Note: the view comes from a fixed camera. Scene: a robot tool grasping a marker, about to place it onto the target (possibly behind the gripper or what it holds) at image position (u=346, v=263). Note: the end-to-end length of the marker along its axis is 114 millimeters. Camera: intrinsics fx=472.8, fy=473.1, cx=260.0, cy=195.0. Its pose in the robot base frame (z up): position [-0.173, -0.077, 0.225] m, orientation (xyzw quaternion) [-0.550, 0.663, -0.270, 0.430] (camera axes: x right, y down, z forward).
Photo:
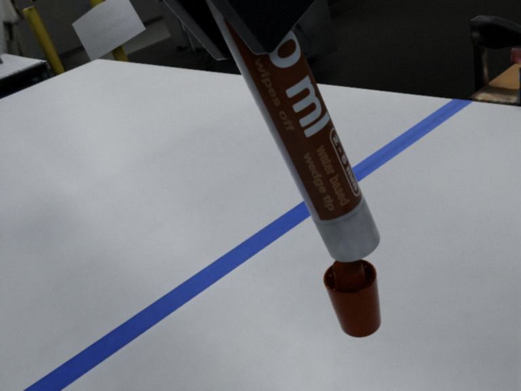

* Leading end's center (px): [354, 244]
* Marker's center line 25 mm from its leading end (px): [326, 182]
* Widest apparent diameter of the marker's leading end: 54 px
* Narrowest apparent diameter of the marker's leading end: 32 px
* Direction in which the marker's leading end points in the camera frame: [0.43, 0.79, 0.44]
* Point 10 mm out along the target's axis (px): [340, 240]
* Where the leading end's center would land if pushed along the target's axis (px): [358, 262]
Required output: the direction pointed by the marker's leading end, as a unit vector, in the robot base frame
[-0.02, -0.16, -0.99]
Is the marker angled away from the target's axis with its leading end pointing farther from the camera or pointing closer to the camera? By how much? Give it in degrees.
1 degree closer
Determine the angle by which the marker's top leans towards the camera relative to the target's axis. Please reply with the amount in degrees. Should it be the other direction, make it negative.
-1
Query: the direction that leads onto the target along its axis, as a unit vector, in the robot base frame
[0.00, 0.00, -1.00]
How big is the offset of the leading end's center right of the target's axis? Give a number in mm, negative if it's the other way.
+4
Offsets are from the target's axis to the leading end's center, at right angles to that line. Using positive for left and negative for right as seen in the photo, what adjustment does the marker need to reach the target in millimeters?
+4 mm
